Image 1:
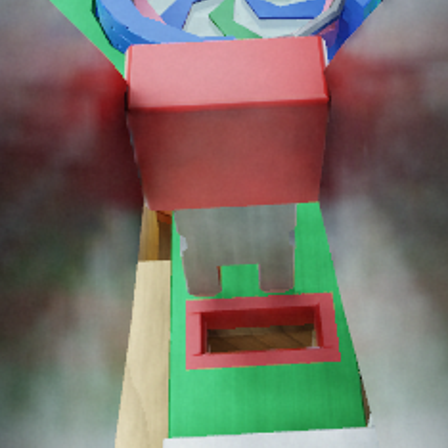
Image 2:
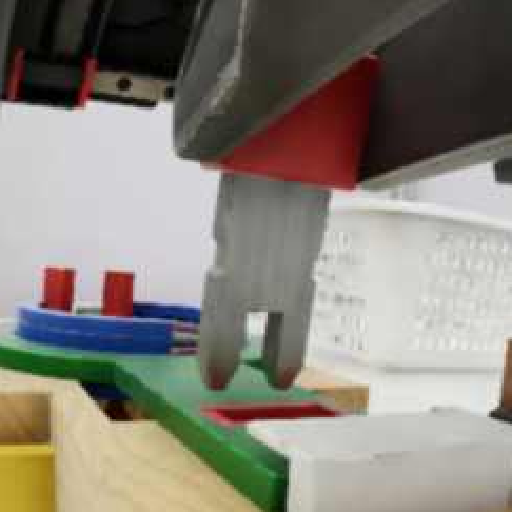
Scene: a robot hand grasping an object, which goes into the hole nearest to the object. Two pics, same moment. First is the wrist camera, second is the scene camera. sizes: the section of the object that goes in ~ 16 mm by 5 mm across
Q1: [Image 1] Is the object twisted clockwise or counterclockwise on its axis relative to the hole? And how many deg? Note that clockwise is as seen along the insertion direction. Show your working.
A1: Across its leading end, its midline runs from x=194, y=290 to x=287, y=285
Matched to the hole, that would run from x=194, y=290 to x=287, y=285
So it's rolled about 0°
Answer: 0°

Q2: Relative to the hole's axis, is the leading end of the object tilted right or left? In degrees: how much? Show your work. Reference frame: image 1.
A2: Leading end at x=240, y=288
50 mm back along its center line: x=227, y=82
If it were straight, that would be at x=223, y=43
The difference has a component of 2.2 px right
At about 9.02 px/mm, that's 2.2 / 9.02 = 0.2 mm
Its upper end leans asin(0.2 / 50) = 0° that way
Answer: 0°

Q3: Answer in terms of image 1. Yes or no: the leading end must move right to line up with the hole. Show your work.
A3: Leading end at x=240, y=288, hole at x=260, y=329
Gap along the axis ≈ 2.5 mm
Pushed straight in, it lands at x=241, y=297
Its miss has a component of 17.7 px left
Scale that way ≈ 6.46 px/mm
Offset = 17.7 / 6.46 = 2.7 mm
Answer: yes

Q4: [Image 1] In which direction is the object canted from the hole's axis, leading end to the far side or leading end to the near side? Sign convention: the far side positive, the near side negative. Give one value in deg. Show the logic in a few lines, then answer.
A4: If it were straight, the object would be seen about 33° from end-on
It's seen about 26° from end-on
Its upper end leans 33 - 26 = 7° to the near side, so its leading end points to the far side
Answer: 7

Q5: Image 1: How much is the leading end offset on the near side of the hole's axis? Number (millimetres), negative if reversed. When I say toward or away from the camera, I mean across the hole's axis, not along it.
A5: -6.0

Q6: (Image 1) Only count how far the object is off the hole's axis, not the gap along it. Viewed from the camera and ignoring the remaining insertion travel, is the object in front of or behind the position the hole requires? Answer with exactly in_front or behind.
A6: behind
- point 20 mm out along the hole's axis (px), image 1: x=257, y=253
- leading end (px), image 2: x=247, y=388
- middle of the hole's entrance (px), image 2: x=280, y=413
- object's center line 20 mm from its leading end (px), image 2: x=265, y=257
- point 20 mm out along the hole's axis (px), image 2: x=291, y=275
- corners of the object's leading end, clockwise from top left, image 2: x=199, y=385, x=283, y=384, x=293, y=391, x=207, y=392
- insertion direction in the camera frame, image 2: [-0.10, 0.99, 0.11]
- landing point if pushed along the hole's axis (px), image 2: x=246, y=404
